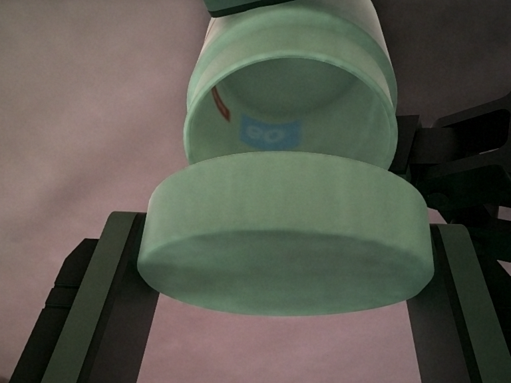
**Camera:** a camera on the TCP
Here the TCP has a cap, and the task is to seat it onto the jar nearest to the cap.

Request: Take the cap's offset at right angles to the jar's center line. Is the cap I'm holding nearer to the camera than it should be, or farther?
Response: It's farther than it should be.

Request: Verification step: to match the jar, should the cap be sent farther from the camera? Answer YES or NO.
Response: NO

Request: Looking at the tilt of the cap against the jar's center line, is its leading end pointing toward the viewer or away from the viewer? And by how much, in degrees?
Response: Toward, 19 deg

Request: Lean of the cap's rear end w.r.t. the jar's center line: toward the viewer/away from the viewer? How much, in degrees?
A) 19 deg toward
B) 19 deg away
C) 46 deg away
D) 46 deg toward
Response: B

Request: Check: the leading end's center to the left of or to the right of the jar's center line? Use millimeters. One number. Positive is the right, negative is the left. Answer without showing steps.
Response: 0

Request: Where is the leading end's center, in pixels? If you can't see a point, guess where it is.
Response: [285, 220]

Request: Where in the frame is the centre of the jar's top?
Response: [289, 151]

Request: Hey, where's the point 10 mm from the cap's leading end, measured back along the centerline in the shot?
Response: [284, 268]

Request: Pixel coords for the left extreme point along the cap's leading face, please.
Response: [153, 217]

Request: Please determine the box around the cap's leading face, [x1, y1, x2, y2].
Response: [149, 147, 427, 263]

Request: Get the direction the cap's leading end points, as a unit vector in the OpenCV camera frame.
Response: [0.05, -0.89, 0.46]

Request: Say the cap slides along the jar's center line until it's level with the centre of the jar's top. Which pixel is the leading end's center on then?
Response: [286, 173]

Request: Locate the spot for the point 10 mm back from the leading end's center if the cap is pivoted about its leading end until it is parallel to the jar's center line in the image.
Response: [284, 260]

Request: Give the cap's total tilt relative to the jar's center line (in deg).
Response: 19 deg
